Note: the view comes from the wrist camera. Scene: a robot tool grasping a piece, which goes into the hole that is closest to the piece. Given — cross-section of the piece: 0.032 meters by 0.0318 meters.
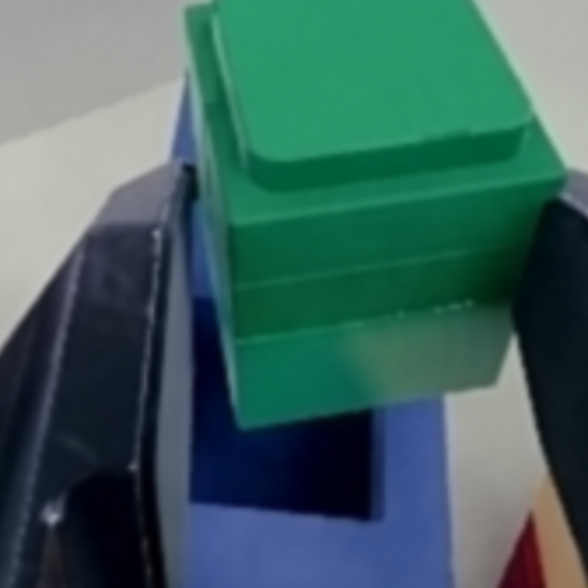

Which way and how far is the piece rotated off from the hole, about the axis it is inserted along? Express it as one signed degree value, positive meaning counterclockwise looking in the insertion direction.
+16°
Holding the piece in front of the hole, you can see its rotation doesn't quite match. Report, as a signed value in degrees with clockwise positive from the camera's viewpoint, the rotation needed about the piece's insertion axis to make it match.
+16 degrees
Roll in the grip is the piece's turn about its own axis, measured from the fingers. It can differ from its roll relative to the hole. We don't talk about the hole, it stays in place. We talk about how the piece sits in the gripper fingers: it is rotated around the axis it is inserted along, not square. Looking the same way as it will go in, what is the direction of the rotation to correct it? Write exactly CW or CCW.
CW
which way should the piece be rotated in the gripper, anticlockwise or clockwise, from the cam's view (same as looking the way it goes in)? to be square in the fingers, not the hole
clockwise
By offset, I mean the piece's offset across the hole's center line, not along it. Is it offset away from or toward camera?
Away
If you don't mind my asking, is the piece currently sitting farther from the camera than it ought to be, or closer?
farther
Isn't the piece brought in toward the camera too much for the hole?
No
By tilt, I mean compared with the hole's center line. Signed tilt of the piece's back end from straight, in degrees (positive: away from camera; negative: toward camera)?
+4°
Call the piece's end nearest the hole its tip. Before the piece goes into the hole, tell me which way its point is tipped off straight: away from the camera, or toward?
Toward
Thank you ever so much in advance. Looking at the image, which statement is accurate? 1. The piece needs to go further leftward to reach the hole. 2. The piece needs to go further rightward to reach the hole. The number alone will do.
1
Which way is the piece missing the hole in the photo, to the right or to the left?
It's missing it to the right.
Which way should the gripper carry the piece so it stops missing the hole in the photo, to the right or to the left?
It should carry it to the left.
